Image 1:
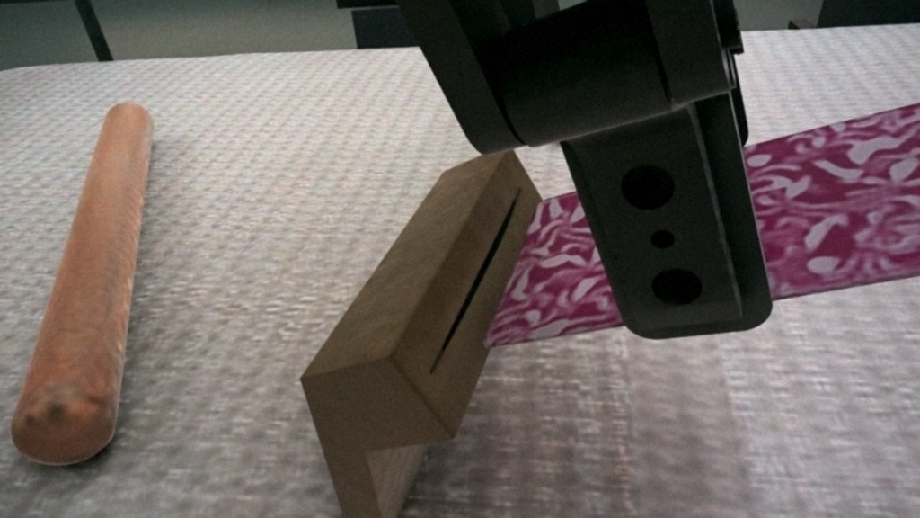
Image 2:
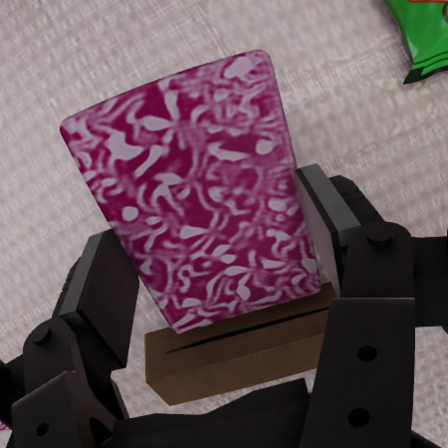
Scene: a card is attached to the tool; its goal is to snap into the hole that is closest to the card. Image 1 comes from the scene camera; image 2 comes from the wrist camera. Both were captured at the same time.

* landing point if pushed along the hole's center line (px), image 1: (491, 273)
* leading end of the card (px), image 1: (513, 266)
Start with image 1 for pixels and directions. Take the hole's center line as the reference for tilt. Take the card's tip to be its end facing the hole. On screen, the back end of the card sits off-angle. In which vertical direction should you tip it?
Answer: Up
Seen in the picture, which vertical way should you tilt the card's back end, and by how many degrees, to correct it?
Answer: Up, 4°
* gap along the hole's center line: 6.3 mm
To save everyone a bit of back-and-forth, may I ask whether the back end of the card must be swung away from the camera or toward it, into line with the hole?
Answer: Toward
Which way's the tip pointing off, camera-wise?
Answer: Toward the camera.
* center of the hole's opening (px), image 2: (253, 327)
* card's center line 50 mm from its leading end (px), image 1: (745, 214)
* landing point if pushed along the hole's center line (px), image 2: (251, 323)
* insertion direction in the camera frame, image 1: [-0.79, 0.27, 0.54]
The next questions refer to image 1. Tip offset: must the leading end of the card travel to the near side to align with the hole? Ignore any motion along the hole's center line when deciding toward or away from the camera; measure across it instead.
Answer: yes
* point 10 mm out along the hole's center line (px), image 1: (521, 254)
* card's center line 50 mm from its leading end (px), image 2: (202, 200)
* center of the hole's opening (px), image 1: (485, 266)
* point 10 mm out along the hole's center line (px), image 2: (247, 312)
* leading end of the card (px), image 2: (247, 313)
